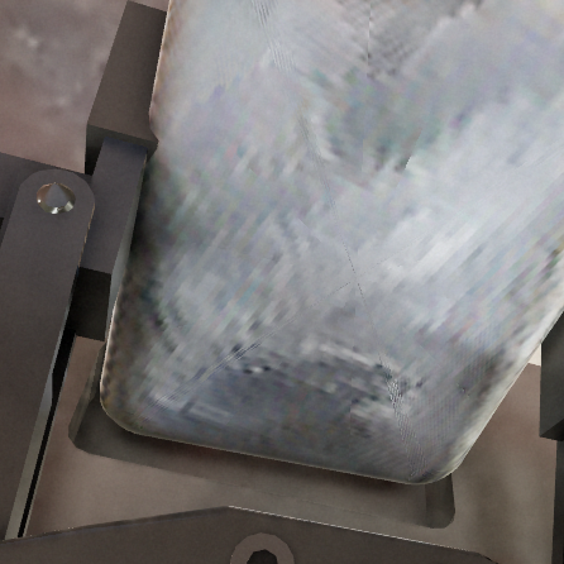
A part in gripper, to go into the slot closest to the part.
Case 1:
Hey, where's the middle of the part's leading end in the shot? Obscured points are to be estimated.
(285, 410)

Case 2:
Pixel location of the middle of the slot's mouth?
(274, 429)

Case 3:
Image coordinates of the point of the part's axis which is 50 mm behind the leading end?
(375, 145)

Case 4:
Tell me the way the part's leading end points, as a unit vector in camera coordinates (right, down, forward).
[-0.27, 0.67, 0.69]

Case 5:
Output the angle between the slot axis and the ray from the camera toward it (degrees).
49°

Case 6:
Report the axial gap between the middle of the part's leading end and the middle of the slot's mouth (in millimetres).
3.3 mm

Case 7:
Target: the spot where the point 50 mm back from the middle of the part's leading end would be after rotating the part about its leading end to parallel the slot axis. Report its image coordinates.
(392, 103)

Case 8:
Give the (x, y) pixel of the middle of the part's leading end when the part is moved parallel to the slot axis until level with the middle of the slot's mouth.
(279, 426)

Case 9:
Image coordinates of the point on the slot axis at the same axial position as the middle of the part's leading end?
(280, 413)

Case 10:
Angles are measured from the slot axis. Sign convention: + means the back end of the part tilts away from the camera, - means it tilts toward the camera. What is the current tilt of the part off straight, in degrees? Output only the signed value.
-13

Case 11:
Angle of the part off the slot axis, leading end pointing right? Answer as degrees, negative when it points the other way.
0

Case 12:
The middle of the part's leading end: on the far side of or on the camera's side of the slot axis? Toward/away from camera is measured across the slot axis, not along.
far side

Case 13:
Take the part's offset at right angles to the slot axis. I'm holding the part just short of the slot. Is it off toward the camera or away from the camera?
It's off away from the camera.

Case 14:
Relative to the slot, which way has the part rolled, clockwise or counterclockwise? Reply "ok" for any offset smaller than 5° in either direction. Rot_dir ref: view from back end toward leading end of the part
ok

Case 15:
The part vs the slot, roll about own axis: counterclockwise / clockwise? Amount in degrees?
counterclockwise, 2°

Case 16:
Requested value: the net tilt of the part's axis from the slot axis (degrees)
13°
